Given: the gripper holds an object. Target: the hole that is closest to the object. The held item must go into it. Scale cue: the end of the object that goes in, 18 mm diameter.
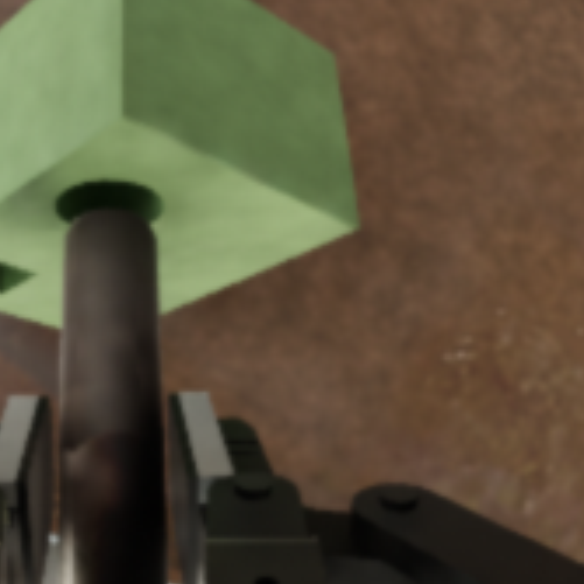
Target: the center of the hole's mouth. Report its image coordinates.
(109, 207)

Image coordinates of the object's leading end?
(110, 227)

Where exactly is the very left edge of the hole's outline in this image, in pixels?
(54, 207)

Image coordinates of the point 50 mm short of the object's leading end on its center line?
(111, 484)

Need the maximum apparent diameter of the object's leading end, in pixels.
85 px

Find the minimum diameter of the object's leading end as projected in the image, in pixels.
39 px

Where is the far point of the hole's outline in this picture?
(109, 232)

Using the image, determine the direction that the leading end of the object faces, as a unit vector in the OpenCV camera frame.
[-0.02, -0.89, 0.45]

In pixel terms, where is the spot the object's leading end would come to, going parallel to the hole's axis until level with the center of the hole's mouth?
(110, 215)

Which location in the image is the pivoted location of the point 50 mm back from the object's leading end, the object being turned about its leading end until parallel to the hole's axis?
(110, 485)

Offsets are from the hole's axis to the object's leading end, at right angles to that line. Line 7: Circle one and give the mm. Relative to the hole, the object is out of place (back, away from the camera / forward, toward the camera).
Back, away from the camera, 3.4 mm

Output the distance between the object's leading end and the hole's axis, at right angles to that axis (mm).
3.4 mm
